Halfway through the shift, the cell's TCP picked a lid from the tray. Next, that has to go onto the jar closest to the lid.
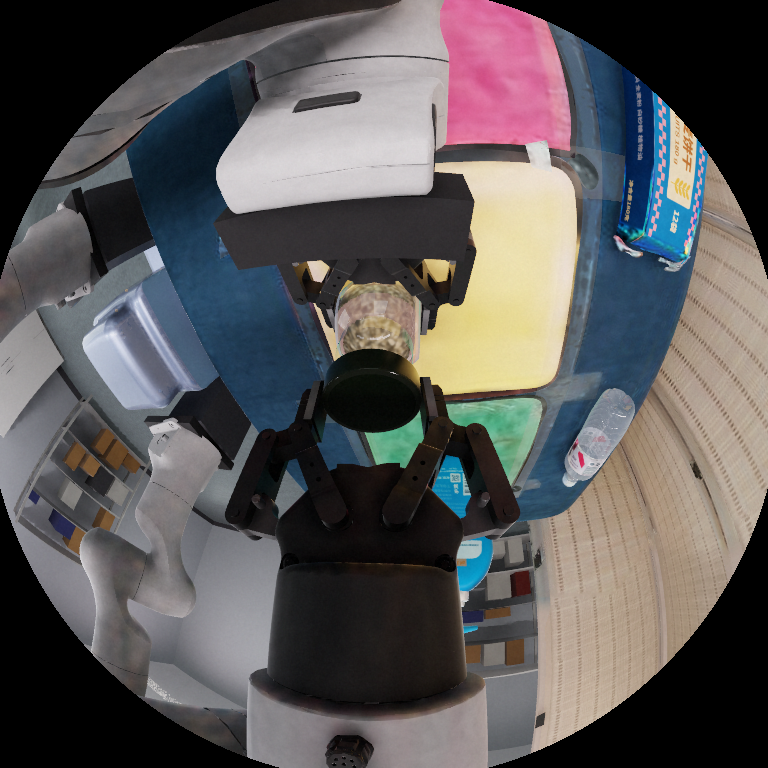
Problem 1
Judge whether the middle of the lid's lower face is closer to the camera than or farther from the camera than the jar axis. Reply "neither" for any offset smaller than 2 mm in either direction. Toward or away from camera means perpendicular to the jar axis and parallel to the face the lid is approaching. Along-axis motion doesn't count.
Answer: neither
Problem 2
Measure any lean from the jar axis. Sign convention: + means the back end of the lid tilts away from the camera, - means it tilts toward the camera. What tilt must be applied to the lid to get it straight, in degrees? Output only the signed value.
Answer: -3.6
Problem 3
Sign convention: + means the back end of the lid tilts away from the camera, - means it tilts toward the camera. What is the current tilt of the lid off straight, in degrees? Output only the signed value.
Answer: +3.6
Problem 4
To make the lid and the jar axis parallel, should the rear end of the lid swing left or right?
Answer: left
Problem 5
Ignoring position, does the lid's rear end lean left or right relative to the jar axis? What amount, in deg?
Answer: 6.1° right
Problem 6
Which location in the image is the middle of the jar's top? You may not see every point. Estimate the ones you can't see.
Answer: [375, 352]
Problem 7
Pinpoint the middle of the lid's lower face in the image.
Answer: [372, 385]
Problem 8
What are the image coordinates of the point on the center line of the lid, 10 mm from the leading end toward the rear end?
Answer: [371, 396]
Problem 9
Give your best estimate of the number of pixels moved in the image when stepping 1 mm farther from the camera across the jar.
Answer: 1.0
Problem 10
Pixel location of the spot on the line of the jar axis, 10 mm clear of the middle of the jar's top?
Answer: [373, 360]
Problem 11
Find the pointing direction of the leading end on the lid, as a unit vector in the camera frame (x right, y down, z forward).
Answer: [-0.01, -0.72, 0.69]
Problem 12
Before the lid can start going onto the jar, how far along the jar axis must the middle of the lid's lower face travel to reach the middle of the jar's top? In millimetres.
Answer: 38 mm
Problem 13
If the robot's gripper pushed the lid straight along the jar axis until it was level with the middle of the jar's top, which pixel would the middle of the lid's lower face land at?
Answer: [378, 352]
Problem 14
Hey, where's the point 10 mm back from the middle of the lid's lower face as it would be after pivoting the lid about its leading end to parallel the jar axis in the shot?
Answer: [370, 395]
